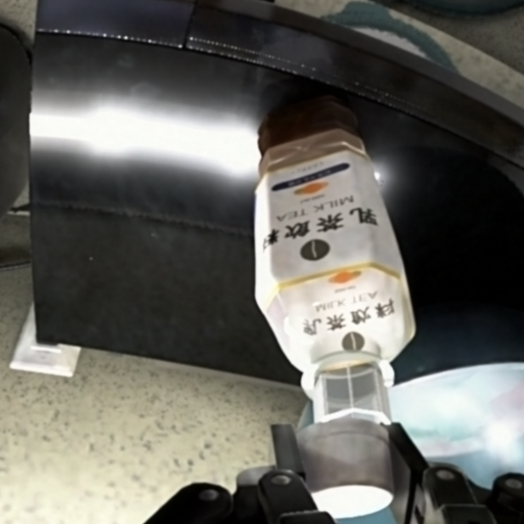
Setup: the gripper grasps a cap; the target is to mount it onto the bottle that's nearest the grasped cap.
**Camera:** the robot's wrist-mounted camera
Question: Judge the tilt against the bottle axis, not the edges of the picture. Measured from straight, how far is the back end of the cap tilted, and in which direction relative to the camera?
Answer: 7°, away from the camera
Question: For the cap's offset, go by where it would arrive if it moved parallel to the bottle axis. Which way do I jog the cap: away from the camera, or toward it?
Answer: away
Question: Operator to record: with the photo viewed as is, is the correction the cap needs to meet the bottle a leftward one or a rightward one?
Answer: Rightward
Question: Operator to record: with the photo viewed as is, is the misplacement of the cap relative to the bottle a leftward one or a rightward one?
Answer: Leftward
